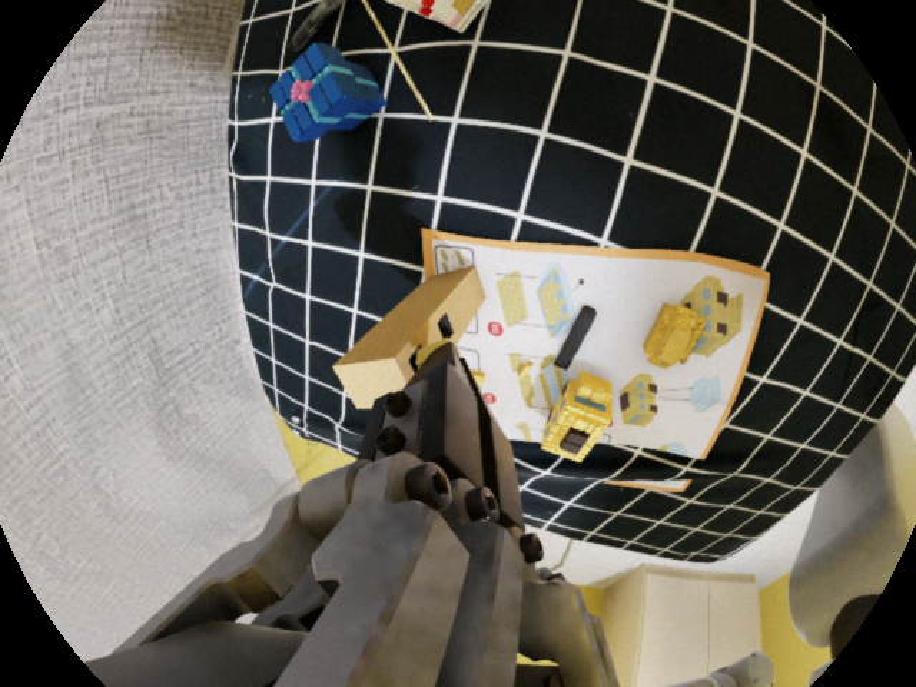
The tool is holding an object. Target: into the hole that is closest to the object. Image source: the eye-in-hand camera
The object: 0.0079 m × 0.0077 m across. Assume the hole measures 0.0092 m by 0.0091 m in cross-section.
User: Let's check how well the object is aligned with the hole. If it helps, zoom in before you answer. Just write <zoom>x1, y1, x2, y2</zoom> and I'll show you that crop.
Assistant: <zoom>340, 250, 490, 400</zoom>
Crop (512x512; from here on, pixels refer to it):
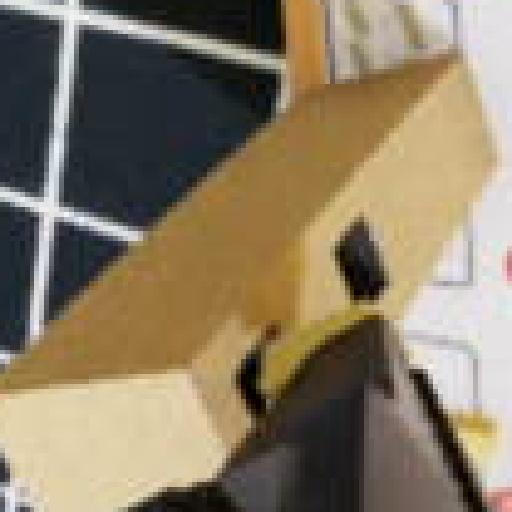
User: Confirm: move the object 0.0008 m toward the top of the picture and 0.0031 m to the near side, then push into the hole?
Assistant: No. That move goes the wrong way. Swing the object's tail end 14° toward the bottom of the picture and 3° to the near side, pivoting on its leading end. Twist it 16° clockwise, as seen from its tail end. Move the object 0.0008 m toward the top of the picture and 0.0031 m to the far side. Then guide it straight in.
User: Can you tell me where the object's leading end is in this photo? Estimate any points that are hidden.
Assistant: (284, 395)
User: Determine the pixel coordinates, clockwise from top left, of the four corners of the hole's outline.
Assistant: (274, 326), (306, 400), (270, 452), (235, 376)
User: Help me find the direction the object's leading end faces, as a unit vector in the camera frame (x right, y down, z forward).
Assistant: [-0.85, 0.36, 0.37]
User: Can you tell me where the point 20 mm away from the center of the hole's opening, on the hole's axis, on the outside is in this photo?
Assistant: (454, 366)
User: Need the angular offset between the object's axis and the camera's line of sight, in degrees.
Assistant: 61
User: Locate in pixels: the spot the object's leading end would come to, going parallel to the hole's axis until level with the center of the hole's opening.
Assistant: (256, 398)
